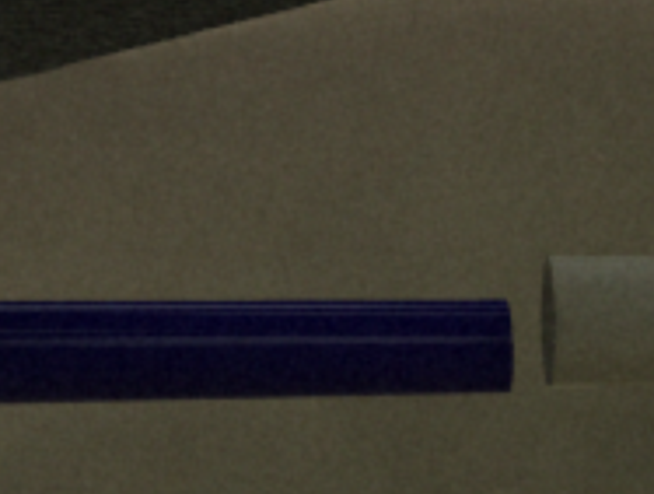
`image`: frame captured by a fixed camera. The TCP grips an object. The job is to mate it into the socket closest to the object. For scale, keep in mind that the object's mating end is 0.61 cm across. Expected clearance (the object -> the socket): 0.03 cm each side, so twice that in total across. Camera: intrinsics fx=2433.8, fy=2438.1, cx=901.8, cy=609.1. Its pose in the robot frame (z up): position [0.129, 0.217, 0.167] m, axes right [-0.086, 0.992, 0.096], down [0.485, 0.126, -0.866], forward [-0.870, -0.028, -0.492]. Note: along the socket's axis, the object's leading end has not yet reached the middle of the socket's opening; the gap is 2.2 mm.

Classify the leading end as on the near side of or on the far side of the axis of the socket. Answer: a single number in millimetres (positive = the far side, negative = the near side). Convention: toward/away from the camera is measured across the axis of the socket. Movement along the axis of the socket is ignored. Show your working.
Leading end at (508, 346), socket at (548, 321)
Gap along the axis ≈ 2.2 mm
Pushed straight in, it lands at (542, 346)
Its miss has a component of 5.7 px to the far side
Scale that way ≈ 1.86 px/mm
Offset = 5.7 / 1.86 = 3.1 mm
Final answer: +3.1
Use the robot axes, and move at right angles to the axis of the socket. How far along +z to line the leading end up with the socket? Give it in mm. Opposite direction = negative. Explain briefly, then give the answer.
Move toward the bottom of the picture ≈ -1.6 mm, along [0.38, 0.12, -0.92]
Move to the far side ≈ -3.1 mm, along [-0.87, -0.30, -0.40]
z: -1.6 × -0.92 + -3.1 × -0.4 = 2.7 mm
Final answer: +2.7
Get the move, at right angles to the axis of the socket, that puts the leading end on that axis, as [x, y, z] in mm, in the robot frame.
[2.1, 0.7, 2.7]
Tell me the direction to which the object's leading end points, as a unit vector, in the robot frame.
[-0.33, 0.95, 0.00]
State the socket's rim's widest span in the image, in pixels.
108 px
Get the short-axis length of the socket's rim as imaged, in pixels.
13 px
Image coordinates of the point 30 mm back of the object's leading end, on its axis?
(12, 352)
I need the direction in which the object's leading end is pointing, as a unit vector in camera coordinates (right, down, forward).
[0.97, -0.04, 0.26]
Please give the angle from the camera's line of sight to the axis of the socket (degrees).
83°
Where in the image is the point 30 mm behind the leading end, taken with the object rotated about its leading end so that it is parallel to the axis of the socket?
(12, 347)
